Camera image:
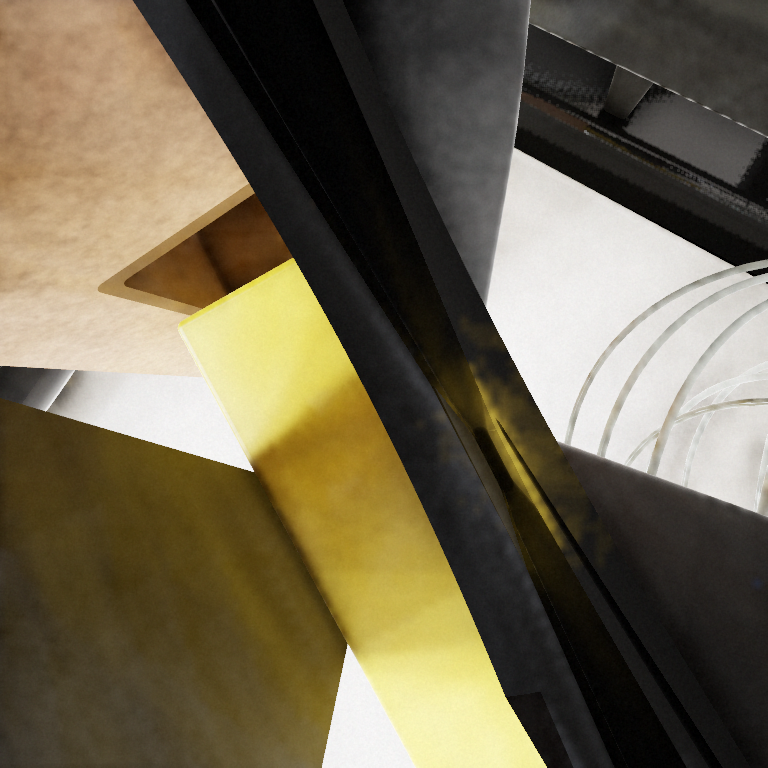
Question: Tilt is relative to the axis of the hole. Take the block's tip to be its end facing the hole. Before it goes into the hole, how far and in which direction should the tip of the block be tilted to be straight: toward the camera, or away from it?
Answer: 11° away from the camera

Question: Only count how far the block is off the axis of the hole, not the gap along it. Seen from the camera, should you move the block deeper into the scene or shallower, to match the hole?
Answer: Shallower
